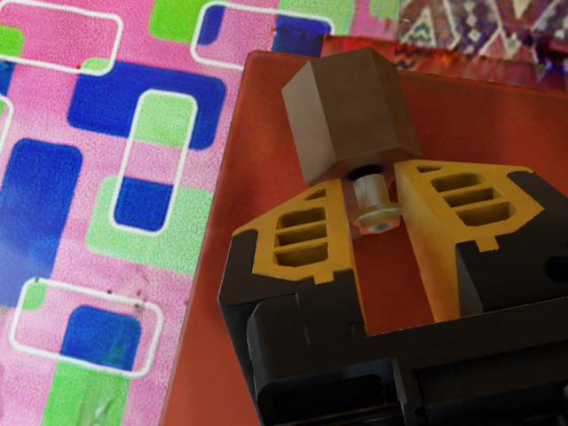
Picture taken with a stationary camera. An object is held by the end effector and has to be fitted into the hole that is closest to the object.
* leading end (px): (368, 180)
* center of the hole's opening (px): (364, 172)
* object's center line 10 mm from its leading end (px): (377, 216)
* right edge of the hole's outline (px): (383, 167)
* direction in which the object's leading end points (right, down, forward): [-0.21, -0.93, 0.30]
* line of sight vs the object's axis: 72.0 degrees
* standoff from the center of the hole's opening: 3.0 mm
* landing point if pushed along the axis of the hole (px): (365, 169)

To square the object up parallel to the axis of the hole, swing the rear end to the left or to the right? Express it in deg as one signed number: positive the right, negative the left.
0.9

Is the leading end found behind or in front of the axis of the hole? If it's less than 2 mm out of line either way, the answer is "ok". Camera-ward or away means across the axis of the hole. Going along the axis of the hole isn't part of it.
in front
